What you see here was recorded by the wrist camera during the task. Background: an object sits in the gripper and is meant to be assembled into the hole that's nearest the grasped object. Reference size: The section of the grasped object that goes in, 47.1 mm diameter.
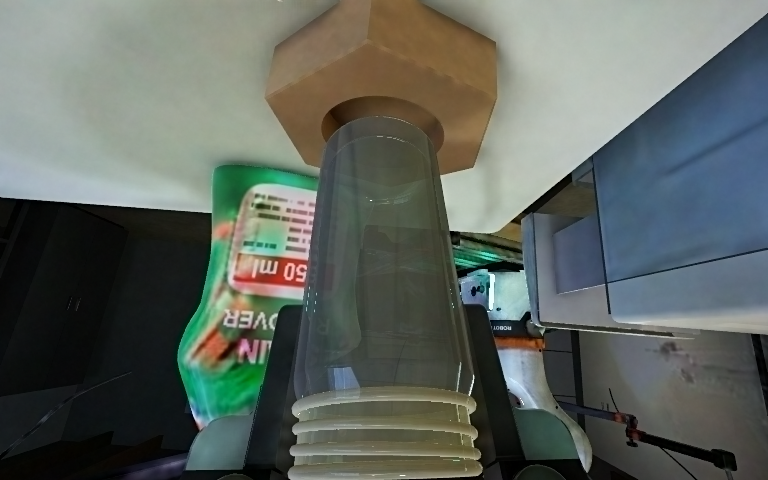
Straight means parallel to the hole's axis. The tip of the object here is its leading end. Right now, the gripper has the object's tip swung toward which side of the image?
Left

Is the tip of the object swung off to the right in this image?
No.

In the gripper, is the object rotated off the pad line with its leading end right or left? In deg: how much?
0°

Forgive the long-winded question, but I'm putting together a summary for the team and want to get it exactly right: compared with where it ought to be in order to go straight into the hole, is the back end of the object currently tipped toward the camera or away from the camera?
Toward

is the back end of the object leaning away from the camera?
no

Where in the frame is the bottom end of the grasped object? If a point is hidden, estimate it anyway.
(379, 162)

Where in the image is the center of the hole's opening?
(382, 138)

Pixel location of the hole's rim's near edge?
(386, 96)

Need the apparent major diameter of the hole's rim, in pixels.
124 px

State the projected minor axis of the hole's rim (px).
71 px

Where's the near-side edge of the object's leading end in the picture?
(381, 112)

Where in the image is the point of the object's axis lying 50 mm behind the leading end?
(381, 265)

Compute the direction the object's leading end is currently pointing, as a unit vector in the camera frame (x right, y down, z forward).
[-0.02, -0.82, 0.58]

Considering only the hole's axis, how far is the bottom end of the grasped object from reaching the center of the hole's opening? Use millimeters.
11.7 mm

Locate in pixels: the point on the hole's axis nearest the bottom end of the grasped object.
(380, 162)

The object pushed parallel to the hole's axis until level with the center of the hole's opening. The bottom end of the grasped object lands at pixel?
(381, 137)
